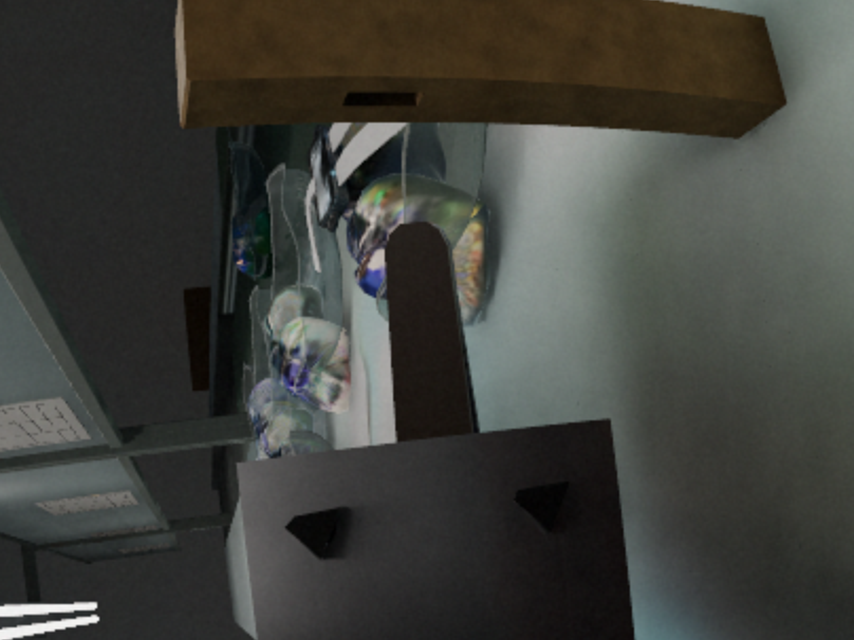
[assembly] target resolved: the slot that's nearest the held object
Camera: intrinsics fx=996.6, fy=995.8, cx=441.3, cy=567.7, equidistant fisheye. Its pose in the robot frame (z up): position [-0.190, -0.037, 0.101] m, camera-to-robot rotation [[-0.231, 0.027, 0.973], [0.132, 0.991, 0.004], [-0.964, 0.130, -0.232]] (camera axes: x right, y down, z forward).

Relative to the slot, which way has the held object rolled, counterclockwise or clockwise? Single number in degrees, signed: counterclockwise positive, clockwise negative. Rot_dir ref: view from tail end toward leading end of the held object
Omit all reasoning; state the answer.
31

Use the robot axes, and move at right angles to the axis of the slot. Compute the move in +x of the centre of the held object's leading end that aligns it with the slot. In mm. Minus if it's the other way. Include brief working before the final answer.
Move right ≈ -2.2 mm, along [-0.24, 0.00, -0.97]
Move away from the camera ≈ -8.3 mm, along [0.97, 0.00, -0.24]
x: -2.2 × -0.24 + -8.3 × 0.97 = -7.5 mm
Answer: -7.5

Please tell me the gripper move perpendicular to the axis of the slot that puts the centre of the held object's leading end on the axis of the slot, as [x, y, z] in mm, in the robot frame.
[-7.5, 0.0, 4.2]

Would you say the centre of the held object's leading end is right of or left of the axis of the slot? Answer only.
Right

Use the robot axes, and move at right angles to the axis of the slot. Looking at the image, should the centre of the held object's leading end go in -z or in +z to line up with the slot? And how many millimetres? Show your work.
Move right ≈ -2.2 mm, along [-0.24, 0.00, -0.97]
Move away from the camera ≈ -8.3 mm, along [0.97, 0.00, -0.24]
z: -2.2 × -0.97 + -8.3 × -0.24 = 4.1 mm
Answer: +z, 4.1 mm

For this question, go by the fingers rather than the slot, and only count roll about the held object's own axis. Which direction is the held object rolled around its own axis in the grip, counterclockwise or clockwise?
Counterclockwise

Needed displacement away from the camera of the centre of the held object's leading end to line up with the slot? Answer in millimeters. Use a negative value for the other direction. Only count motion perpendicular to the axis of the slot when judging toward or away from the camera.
-8.3

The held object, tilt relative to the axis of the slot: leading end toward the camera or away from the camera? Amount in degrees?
Toward, 17 degrees

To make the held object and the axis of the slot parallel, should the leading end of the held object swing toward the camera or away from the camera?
Away

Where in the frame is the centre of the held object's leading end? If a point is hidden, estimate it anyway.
[415, 222]

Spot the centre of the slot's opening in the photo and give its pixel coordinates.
[383, 99]

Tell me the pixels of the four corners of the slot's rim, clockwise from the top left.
[347, 92], [425, 92], [416, 106], [341, 106]

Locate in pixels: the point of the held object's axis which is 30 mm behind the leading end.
[437, 416]

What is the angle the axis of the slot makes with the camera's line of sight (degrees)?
63 degrees

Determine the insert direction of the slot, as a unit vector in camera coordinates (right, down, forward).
[-0.13, -0.99, 0.00]

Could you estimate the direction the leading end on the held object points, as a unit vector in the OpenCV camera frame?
[-0.11, -0.95, -0.29]

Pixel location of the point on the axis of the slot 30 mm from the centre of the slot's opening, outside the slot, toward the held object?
[408, 287]

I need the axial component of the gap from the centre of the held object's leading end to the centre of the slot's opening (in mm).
17.5 mm

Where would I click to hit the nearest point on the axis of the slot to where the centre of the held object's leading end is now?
[397, 205]

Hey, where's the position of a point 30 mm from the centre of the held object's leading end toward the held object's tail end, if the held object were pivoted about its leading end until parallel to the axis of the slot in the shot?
[441, 415]

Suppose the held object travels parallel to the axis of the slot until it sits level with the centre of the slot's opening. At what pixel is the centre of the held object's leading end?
[401, 120]

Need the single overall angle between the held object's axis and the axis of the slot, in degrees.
17 degrees
